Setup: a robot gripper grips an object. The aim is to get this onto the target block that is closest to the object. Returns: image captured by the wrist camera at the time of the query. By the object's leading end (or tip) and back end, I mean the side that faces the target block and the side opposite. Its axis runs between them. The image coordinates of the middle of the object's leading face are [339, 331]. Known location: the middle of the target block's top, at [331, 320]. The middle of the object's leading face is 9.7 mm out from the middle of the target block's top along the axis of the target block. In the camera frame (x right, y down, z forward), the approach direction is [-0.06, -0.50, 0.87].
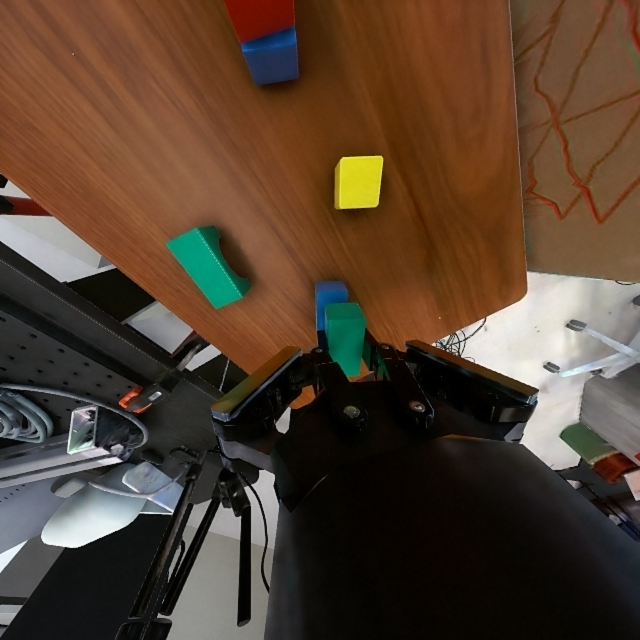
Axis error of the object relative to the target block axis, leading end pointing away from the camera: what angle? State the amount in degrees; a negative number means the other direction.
-0.6

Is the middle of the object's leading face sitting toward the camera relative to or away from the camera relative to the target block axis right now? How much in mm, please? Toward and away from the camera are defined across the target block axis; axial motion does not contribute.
away, 7.9 mm

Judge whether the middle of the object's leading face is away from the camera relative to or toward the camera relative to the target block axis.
away

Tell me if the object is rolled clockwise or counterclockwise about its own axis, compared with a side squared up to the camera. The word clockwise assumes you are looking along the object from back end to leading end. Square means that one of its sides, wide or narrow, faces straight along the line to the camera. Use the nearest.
clockwise

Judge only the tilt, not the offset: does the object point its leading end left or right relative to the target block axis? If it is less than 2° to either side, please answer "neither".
neither

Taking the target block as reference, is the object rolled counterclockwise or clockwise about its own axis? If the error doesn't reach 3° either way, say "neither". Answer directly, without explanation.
neither

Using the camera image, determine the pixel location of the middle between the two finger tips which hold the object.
[341, 338]

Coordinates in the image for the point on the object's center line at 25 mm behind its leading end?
[344, 348]

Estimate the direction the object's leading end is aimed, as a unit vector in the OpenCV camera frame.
[-0.05, -0.51, 0.86]

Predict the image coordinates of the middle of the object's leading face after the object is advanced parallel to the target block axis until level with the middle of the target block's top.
[338, 325]

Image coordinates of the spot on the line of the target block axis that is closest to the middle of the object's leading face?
[332, 325]

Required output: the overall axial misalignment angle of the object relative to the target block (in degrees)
0.8°
